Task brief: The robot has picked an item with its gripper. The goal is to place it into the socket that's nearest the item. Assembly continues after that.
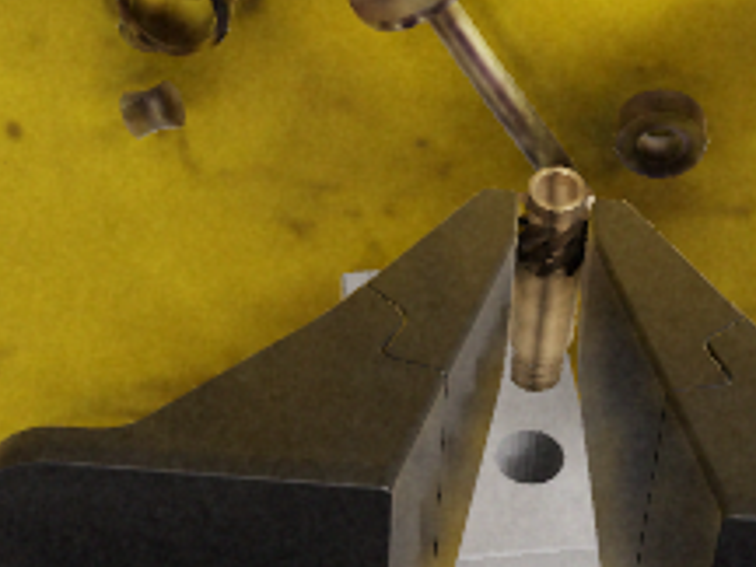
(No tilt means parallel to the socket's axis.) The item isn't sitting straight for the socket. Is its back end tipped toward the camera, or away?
Toward
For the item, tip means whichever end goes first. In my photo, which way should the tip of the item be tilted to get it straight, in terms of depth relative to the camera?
Toward the camera
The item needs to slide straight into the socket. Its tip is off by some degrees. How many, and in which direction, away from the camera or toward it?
8.1 degrees, away from the camera.
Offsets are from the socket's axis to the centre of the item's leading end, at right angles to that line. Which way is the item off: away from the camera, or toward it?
away
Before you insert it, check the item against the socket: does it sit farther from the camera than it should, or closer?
Farther
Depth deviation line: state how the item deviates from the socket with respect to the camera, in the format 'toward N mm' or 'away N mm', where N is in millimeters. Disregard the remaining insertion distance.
away 3.2 mm
